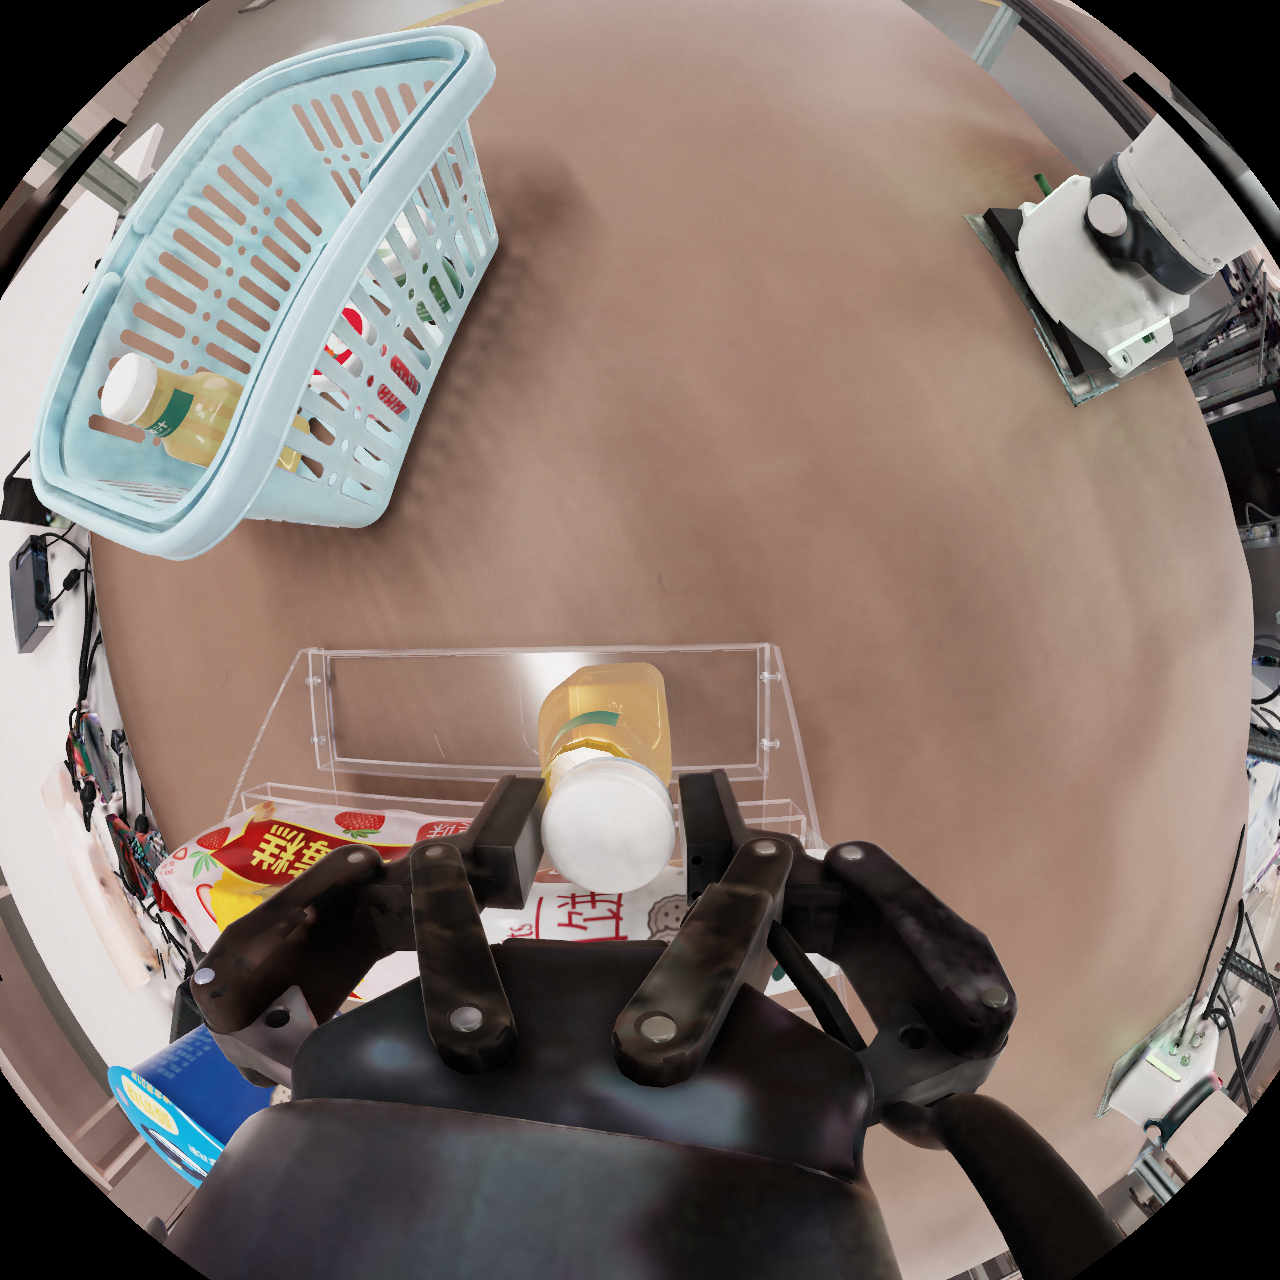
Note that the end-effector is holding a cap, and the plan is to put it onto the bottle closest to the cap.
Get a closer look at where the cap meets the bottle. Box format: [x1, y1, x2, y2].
[450, 640, 740, 930]
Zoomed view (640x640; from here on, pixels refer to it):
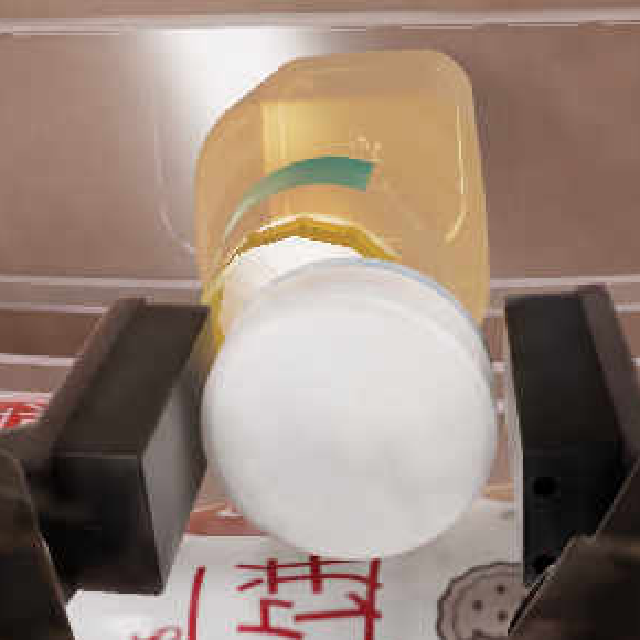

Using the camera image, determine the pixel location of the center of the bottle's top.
x=303, y=344

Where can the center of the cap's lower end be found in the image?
x=356, y=387

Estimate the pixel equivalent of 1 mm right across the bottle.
6.8

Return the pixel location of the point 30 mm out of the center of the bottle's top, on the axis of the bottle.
x=275, y=423

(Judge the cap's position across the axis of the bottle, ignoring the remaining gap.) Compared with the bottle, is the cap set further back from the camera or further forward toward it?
Further back

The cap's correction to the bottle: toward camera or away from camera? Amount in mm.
Toward camera, 1.1 mm.

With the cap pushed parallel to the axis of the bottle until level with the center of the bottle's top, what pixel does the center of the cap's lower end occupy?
x=360, y=367

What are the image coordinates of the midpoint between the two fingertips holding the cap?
x=361, y=349

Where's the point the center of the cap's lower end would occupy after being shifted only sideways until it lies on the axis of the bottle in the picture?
x=296, y=364
